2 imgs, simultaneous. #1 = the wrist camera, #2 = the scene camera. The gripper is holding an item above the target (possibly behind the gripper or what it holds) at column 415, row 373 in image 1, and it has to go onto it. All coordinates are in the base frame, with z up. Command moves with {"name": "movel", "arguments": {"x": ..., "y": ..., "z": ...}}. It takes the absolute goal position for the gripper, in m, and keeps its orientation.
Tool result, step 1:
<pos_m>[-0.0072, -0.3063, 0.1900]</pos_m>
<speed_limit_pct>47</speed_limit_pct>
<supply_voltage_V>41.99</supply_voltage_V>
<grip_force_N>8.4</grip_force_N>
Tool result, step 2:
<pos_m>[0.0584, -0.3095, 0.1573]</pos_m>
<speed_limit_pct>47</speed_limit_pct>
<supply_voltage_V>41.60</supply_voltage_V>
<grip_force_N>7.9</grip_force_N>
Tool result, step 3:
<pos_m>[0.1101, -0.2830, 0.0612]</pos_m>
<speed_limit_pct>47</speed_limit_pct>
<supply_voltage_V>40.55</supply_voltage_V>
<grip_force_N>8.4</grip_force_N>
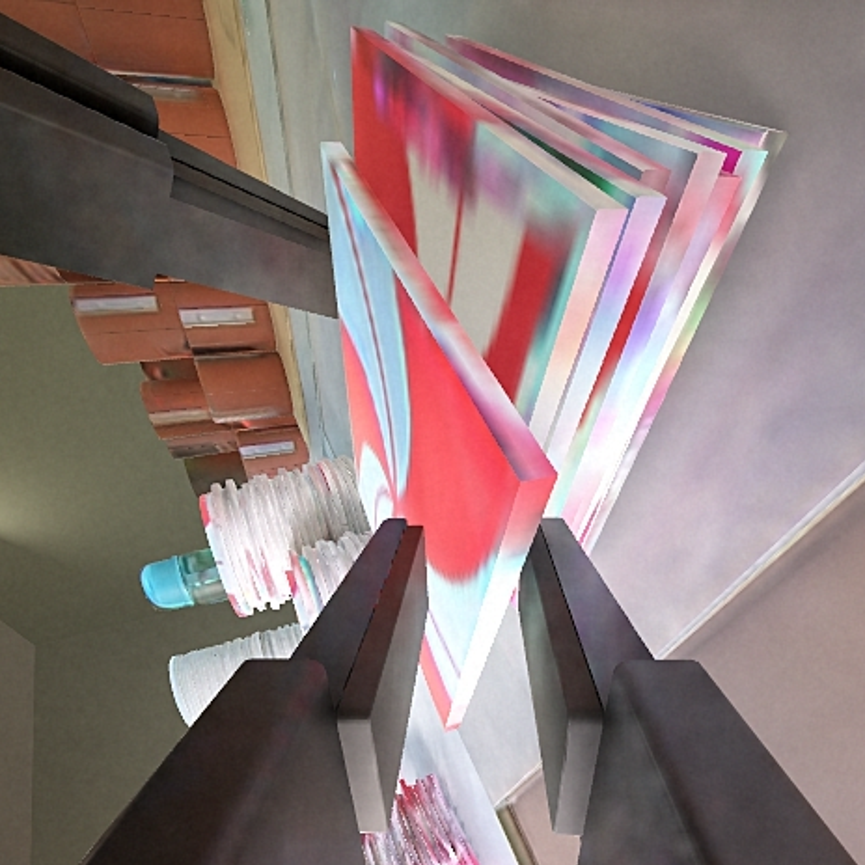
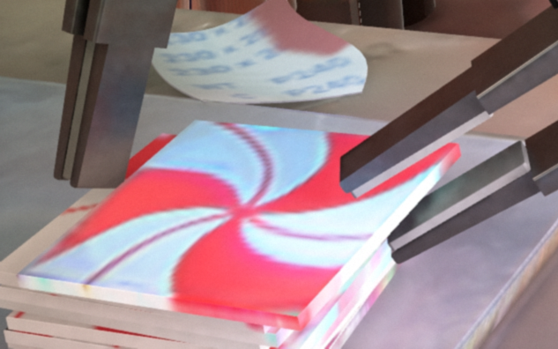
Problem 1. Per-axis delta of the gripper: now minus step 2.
[0.0517, 0.0265, -0.0961]
